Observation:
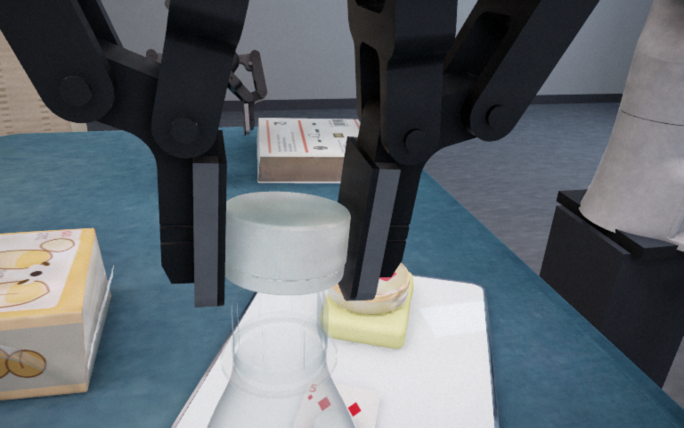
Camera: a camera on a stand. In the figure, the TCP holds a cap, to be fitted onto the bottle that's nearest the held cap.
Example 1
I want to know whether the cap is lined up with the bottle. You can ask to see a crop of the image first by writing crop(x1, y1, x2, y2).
crop(190, 180, 390, 380)
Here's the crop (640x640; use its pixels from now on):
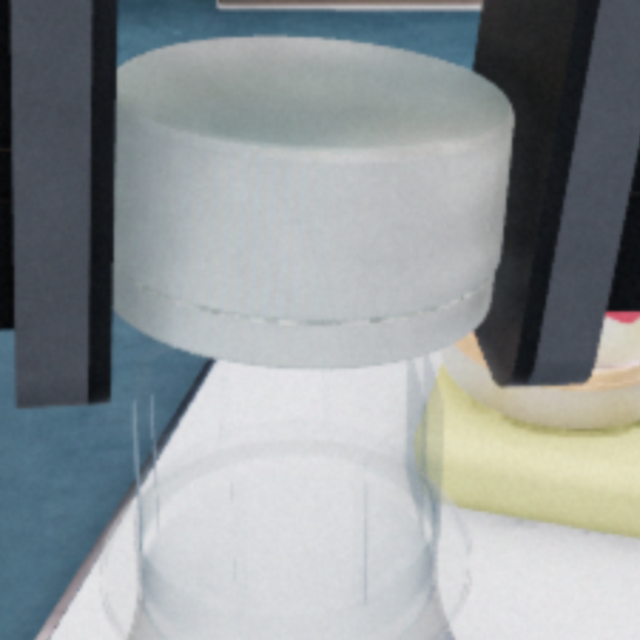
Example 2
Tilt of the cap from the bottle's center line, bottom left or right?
left
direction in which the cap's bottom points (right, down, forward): [-0.09, 0.96, 0.28]
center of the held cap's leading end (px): (299, 286)
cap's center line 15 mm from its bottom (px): (311, 104)
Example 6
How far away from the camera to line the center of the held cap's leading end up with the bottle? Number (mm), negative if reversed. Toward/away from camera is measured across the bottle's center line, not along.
-2.5
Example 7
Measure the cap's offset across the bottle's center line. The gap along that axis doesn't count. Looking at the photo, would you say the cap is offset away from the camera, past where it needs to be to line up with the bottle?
Yes
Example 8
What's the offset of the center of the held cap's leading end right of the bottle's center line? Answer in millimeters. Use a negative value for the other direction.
1.2
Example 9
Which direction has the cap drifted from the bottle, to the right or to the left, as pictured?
It has drifted to the right.
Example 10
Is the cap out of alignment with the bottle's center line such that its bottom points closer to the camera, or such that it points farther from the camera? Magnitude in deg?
closer, 9°
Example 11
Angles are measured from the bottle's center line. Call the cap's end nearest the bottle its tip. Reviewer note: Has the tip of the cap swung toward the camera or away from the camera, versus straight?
The tip has swung 9° toward the camera.
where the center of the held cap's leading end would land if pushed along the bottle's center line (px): (300, 364)
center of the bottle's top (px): (286, 382)
